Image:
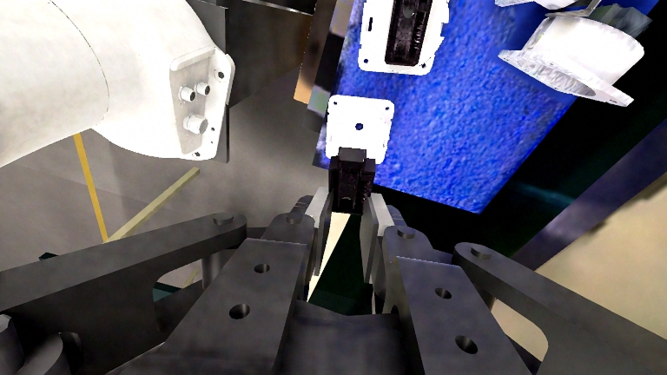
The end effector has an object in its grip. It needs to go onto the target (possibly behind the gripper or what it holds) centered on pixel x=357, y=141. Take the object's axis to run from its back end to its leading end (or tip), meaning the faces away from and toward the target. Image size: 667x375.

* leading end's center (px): (351, 177)
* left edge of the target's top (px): (326, 139)
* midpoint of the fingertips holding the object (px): (347, 215)
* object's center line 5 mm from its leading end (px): (350, 186)
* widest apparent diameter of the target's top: 63 px
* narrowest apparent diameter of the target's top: 59 px
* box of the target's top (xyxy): [326, 109, 389, 168]
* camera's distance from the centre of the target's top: 16.3 cm
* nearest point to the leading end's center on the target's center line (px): (355, 194)
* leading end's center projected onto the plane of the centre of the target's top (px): (354, 128)

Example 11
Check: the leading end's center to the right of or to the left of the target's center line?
left

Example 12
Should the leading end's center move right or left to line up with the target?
right

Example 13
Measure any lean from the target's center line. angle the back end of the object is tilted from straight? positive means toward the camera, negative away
-16°

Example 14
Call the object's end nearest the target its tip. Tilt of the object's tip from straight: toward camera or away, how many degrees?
Toward, 16°

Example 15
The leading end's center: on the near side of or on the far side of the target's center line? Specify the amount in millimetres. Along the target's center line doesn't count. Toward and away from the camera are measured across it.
9 mm to the near side

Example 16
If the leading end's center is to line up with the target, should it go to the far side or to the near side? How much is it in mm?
9 mm to the far side
